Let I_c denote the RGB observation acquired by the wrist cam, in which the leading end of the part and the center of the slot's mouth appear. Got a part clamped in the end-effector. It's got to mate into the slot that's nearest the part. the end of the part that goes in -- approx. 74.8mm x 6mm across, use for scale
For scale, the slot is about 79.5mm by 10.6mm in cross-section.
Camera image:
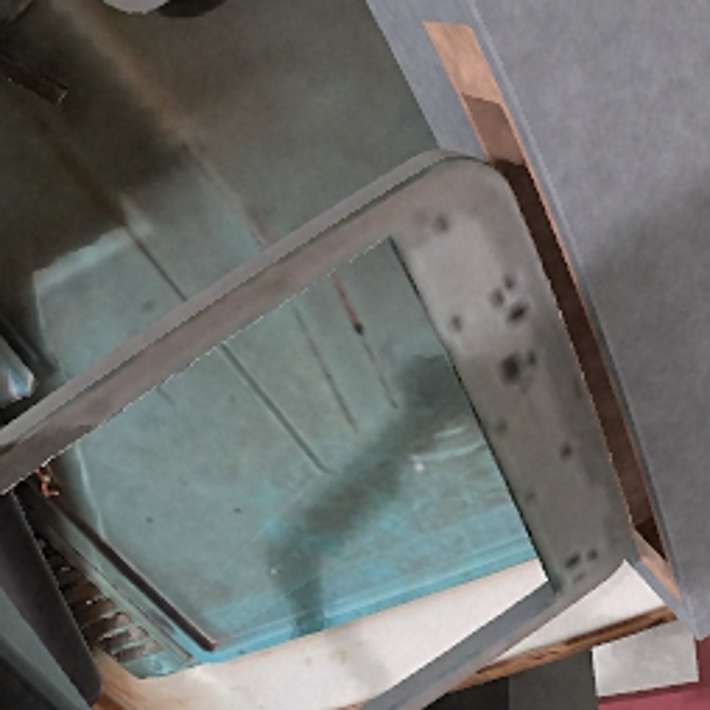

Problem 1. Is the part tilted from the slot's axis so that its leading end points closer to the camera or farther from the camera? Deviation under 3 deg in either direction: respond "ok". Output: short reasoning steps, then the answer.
If it were straight, the part would be seen about 74° from end-on
It's seen about 72° from end-on
Its back end leans 74 - 72 = 2° closer to the camera, so its leading end points farther from the camera
Answer: ok

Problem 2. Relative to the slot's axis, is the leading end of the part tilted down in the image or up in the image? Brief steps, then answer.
Leading end at [573, 370]
50 mm back along its center line: [268, 578]
If it were straight, that would be at [262, 566]
The difference has a component of 13.0 px down in the image
At about 7.49 px/mm, that's 13.0 / 7.49 = 1.7 mm
Its back end leans asin(1.7 / 50) = 2° that way, so its leading end points up in the image
Answer: Up

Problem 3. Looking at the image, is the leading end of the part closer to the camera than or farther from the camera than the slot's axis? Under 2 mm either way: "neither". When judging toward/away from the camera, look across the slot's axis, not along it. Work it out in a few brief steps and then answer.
Leading end at [573, 370], slot at [587, 358]
Gap along the axis ≈ 2.4 mm
Pushed straight in, it lands at [587, 361]
Its miss has a component of 0.8 px farther from the camera
Scale that way ≈ 2.05 px/mm
Offset = 0.8 / 2.05 = 0.4 mm
Answer: neither

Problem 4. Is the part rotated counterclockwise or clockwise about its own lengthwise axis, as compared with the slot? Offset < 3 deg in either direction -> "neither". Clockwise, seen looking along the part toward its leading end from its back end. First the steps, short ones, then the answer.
Across its leading end, its midline runs from [486, 152] to [628, 531]
Matched to the slot, that would run from [483, 151] to [631, 534]
So it's rolled about 1° clockwise
Answer: neither
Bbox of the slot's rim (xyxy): [460, 92, 667, 564]
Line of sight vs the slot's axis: 73 deg
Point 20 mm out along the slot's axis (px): [466, 435]
